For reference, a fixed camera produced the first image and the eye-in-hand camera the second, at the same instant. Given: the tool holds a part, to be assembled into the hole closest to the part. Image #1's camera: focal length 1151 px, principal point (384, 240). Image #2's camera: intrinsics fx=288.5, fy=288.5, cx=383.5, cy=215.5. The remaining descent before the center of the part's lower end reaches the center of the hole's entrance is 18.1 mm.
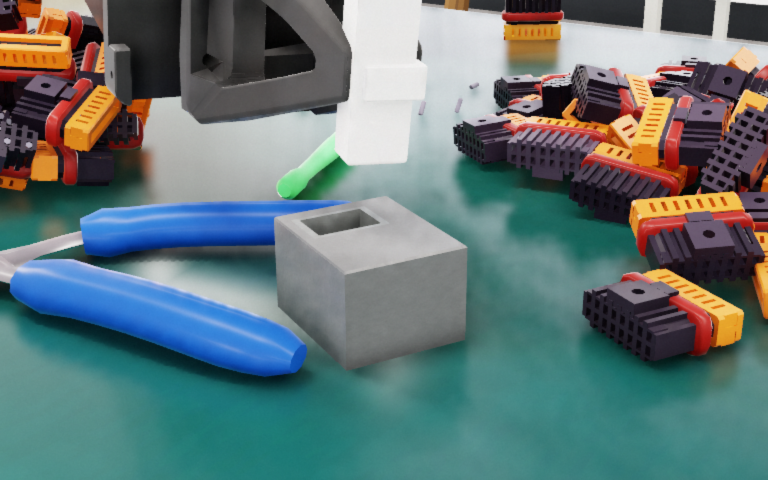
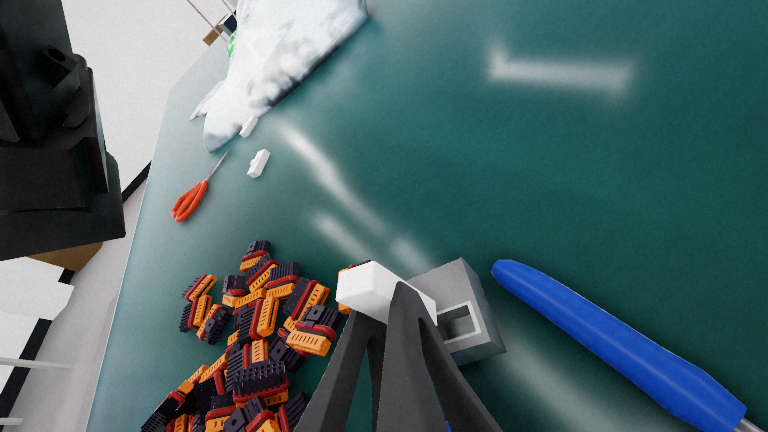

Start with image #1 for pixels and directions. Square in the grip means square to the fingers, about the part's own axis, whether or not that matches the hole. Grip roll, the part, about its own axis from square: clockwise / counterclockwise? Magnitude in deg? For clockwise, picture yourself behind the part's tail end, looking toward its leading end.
Clockwise, 8 degrees
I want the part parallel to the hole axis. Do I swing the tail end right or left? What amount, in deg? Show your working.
Leading end at (370, 158)
30 mm back along its center line: (378, 54)
If it were straight, that would be at (369, 53)
The difference has a component of 9.2 px right
At about 3.65 px/mm, that's 9.2 / 3.65 = 2.5 mm
Its tail end leans asin(2.5 / 30) = 5° that way, so its leading end points left
So: Left, 5 degrees
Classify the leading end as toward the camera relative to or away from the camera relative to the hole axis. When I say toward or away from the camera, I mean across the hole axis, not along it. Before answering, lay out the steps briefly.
Image #1: leading end at (370, 158), hole at (340, 221)
Image #2: leading end at (420, 317), hole at (453, 323)
Let g be the gap along the axis, d the offset away from image #1's camera, and s the offset to the right in image #1
s ≈ 8.9 mm
In image #1 it looks 17.9 mm out along the axis: 0.93 g + 0.36 d - 0.01 s = 17.9
In image #2 it looks 6.0 mm across the axis (down is positive): 0.93 d + 0.36 s = 6.0
Solving: g = 18.2 mm, d = 3.0 mm
So: Away
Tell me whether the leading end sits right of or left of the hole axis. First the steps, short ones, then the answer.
Leading end at (370, 158), hole at (340, 221)
Gap along the axis ≈ 18.1 mm
Pushed straight in, it lands at (370, 217)
Its miss has a component of 30.8 px right
Scale that way ≈ 3.46 px/mm
Offset = 30.8 / 3.46 = 8.9 mm
So: Right
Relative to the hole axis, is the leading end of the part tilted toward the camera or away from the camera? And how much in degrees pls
Away, 1 degree
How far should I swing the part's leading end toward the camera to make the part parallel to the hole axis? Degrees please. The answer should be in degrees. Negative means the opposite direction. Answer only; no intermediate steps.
+1
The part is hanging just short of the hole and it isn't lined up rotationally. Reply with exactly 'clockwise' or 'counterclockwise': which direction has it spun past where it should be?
clockwise
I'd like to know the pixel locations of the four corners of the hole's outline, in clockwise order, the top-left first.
(299, 220), (359, 208), (381, 223), (319, 235)
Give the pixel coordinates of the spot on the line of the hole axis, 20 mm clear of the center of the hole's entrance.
(338, 155)
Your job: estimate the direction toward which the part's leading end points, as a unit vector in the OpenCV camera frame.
[-0.08, 0.92, 0.40]
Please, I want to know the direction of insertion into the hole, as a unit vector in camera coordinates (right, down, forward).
[0.01, 0.93, 0.38]
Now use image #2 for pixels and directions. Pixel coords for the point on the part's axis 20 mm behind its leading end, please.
(396, 304)
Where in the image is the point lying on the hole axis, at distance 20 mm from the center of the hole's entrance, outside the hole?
(437, 312)
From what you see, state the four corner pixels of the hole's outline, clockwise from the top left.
(432, 316), (467, 304), (476, 331), (439, 342)
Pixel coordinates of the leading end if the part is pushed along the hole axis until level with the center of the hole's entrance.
(436, 326)
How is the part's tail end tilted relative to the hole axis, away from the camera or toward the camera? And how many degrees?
Away, 5 degrees
